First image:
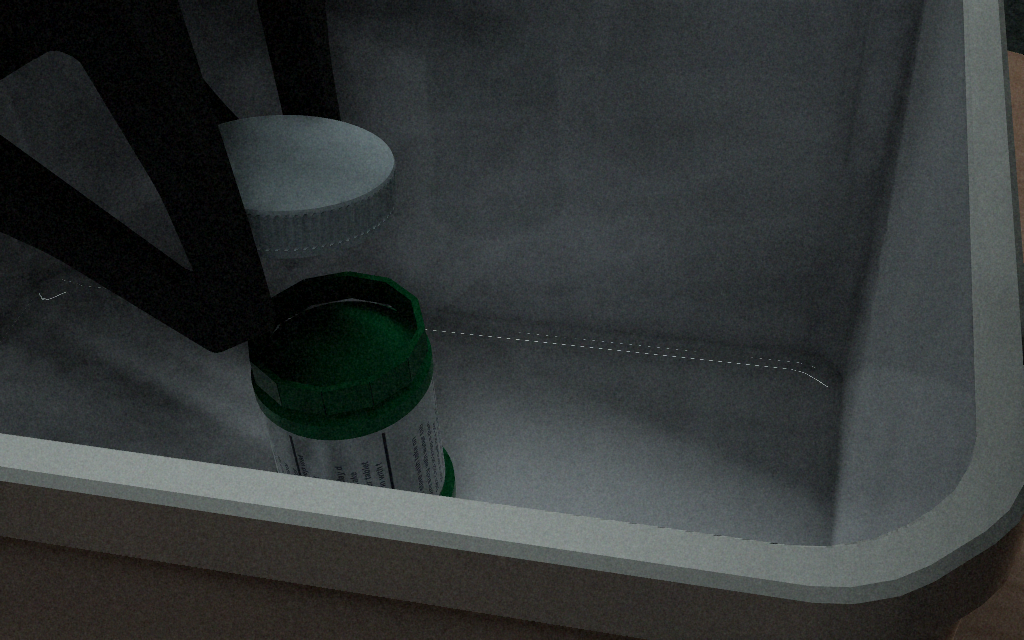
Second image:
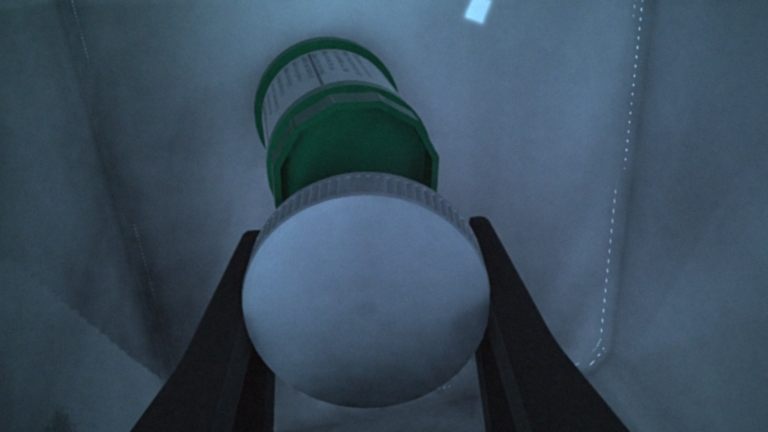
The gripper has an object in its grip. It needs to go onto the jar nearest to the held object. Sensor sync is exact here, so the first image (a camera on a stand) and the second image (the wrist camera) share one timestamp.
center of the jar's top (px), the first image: (335, 328)
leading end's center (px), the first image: (285, 203)
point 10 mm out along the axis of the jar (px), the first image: (327, 289)
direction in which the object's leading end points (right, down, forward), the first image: [-0.05, 0.84, 0.53]
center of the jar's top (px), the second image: (358, 182)
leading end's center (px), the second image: (367, 282)
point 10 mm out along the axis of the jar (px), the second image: (366, 202)
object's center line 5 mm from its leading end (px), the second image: (366, 296)
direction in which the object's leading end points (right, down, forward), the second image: [-0.02, -0.40, 0.92]
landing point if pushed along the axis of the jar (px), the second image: (343, 214)
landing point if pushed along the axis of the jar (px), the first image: (309, 313)

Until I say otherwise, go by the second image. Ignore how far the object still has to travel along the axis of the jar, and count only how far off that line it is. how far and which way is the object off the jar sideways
5 mm left

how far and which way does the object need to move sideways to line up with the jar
5 mm right

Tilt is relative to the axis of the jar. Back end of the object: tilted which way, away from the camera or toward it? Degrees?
Toward the camera, 7°

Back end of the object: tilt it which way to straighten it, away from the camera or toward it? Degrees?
Away from the camera, 7°

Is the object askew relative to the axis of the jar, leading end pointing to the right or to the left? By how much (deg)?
9 degrees right

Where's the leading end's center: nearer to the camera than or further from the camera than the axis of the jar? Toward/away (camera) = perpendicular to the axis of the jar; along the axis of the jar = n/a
further

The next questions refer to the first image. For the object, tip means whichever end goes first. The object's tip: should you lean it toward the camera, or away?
away

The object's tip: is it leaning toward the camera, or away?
toward

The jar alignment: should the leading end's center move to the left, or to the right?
right

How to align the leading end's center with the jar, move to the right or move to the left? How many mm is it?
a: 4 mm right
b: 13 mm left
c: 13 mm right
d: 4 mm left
a
